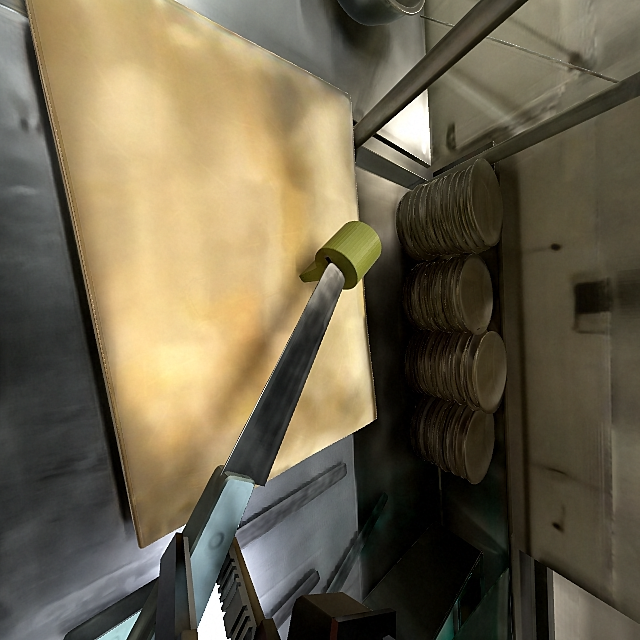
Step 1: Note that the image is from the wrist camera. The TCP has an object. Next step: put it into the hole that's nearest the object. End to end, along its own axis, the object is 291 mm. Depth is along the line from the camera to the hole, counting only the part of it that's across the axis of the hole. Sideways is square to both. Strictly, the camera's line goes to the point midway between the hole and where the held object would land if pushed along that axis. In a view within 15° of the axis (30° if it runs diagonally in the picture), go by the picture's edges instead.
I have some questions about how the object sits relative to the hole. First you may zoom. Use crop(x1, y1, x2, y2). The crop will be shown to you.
crop(230, 220, 380, 370)
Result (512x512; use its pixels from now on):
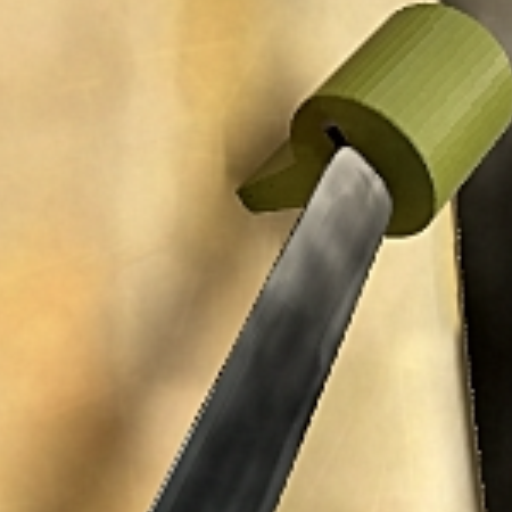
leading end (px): (369, 168)
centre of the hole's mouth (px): (359, 171)
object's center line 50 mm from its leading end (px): (300, 323)
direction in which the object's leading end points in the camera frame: [0.36, -0.83, 0.43]
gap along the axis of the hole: 0.0031 m
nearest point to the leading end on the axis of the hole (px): (353, 178)
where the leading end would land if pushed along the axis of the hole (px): (376, 161)
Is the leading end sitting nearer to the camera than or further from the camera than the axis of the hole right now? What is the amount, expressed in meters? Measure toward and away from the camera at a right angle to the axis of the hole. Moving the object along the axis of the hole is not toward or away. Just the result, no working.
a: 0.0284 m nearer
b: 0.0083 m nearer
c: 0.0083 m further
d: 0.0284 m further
b
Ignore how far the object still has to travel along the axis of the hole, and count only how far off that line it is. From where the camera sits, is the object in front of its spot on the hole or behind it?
in front
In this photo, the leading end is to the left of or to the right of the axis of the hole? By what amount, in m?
right, 0.0014 m
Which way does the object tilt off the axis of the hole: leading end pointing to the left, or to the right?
left
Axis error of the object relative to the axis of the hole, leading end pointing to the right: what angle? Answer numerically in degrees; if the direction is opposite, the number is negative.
-14
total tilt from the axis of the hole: 14 deg
